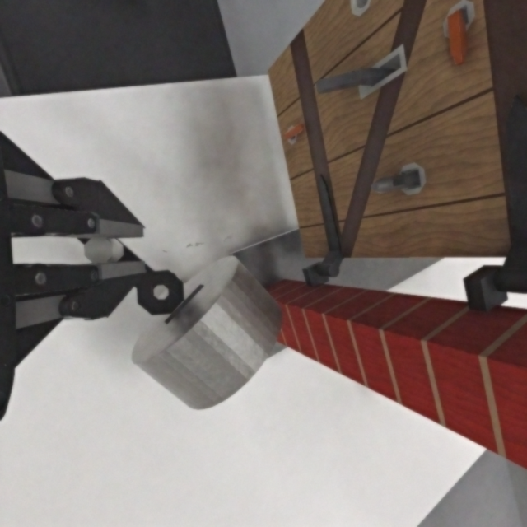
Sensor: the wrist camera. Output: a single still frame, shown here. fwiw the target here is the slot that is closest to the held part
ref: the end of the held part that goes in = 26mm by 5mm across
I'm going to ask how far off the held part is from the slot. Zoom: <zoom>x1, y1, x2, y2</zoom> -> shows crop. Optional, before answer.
<zoom>50, 210, 230, 390</zoom>
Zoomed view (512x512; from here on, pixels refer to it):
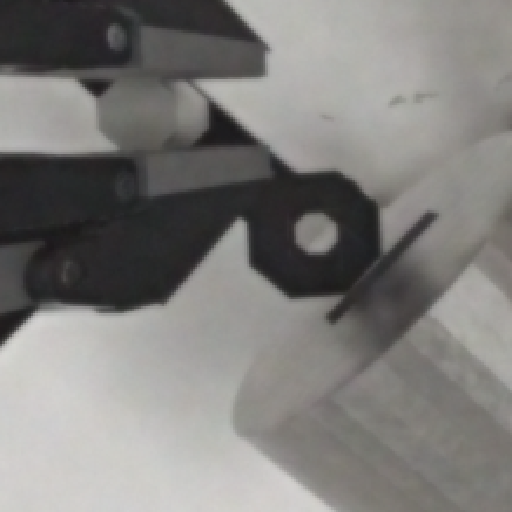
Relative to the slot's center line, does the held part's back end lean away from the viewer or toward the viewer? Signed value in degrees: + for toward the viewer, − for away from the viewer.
-9
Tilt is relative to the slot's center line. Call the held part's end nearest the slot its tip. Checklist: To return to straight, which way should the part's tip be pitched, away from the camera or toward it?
The tip should be pitched 9° away from the camera.
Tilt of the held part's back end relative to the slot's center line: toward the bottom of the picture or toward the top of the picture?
Down
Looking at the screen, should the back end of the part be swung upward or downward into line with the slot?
upward
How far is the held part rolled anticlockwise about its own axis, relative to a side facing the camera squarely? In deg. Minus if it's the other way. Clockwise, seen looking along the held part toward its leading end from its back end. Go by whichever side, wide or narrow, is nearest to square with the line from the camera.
-10
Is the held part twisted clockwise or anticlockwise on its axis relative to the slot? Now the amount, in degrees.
Clockwise, 11 degrees
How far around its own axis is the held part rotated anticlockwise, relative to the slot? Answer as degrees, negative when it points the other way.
-11
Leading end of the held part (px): (363,273)
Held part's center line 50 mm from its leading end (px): (172,111)
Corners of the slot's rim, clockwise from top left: (427,210), (440,214), (332,326), (324,316)
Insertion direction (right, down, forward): [0.62, 0.71, 0.32]
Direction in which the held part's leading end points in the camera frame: [0.71, 0.68, 0.18]
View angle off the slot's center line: 76 degrees
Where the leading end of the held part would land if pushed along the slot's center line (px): (370,279)
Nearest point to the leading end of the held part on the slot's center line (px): (376,259)
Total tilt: 10 degrees
